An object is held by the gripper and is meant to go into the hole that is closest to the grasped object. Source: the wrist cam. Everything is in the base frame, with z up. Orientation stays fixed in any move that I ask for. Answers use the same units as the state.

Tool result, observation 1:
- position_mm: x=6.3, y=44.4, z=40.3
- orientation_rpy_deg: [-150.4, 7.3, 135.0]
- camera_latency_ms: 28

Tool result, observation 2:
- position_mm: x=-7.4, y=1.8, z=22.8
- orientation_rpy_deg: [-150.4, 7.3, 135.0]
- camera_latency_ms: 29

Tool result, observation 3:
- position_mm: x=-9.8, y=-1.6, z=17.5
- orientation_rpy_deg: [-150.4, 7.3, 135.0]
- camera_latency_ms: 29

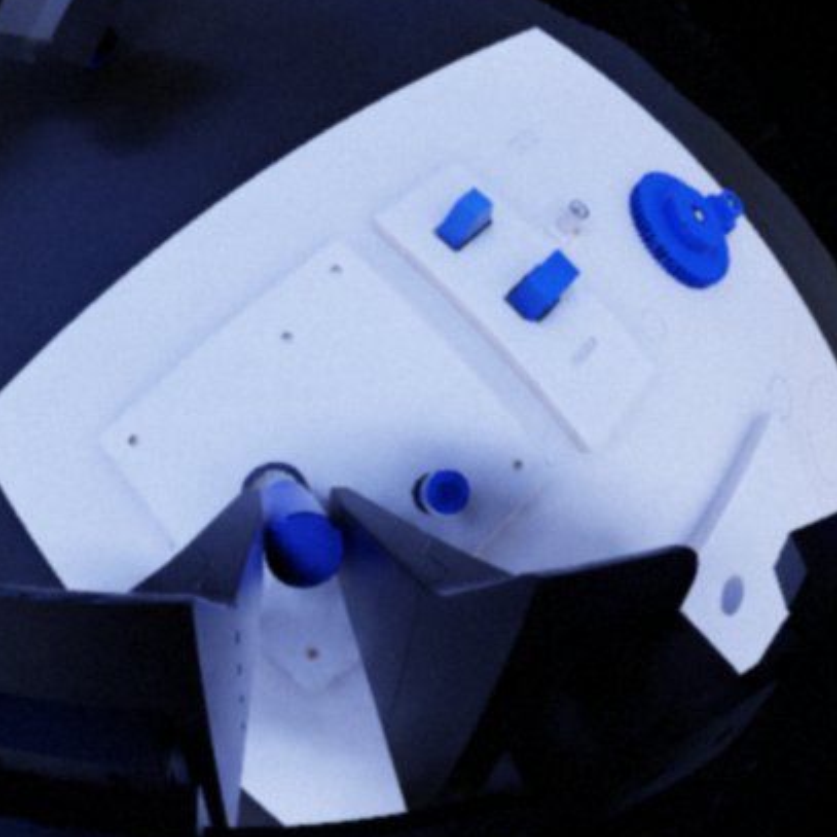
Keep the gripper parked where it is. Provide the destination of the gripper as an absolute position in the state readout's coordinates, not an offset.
x=-9.8, y=-1.6, z=17.5
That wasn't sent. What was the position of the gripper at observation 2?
x=-7.4, y=1.8, z=22.8
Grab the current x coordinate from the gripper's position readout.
-9.8
